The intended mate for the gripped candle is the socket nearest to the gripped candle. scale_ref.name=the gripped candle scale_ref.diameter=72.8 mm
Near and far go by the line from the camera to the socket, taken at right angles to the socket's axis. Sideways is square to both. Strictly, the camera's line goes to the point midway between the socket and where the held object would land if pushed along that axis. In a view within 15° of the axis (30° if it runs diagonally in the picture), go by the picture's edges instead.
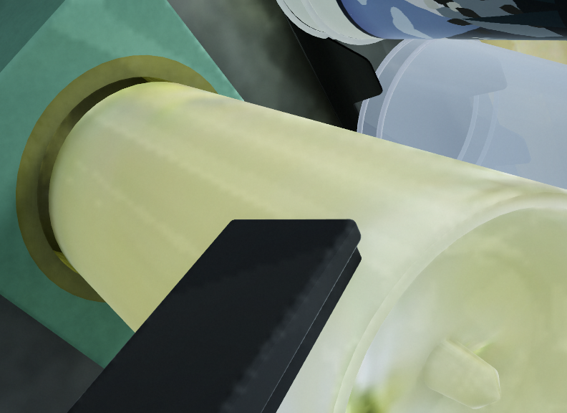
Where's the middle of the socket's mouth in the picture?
[137, 183]

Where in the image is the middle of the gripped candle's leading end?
[153, 191]

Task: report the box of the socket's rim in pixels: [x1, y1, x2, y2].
[37, 77, 223, 284]

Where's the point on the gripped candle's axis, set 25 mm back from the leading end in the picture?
[186, 210]

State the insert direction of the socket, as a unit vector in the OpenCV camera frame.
[-0.57, -0.28, 0.77]

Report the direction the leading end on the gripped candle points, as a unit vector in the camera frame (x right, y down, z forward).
[-0.45, -0.26, 0.85]

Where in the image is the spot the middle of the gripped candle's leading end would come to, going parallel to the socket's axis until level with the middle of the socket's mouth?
[134, 181]

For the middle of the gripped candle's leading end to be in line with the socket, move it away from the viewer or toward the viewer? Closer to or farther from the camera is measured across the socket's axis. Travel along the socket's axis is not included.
Away

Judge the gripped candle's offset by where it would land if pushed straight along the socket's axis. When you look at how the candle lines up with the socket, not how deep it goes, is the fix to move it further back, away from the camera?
Yes

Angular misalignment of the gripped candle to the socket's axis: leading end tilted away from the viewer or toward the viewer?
Away
